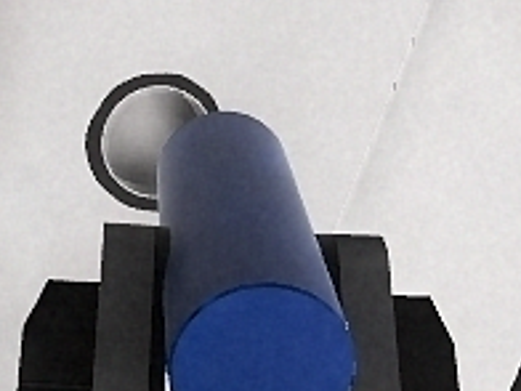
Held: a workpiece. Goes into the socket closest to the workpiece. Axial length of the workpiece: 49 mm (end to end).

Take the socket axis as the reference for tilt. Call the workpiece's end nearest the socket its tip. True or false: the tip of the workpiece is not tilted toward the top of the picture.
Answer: False

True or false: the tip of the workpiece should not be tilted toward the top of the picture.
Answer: True

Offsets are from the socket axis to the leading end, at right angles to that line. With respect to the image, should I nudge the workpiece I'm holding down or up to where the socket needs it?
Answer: down

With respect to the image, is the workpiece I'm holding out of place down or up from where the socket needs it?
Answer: up

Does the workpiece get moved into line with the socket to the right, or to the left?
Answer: right

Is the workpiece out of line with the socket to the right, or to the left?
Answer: left

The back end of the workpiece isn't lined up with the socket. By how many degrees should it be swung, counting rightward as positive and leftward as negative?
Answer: +11°
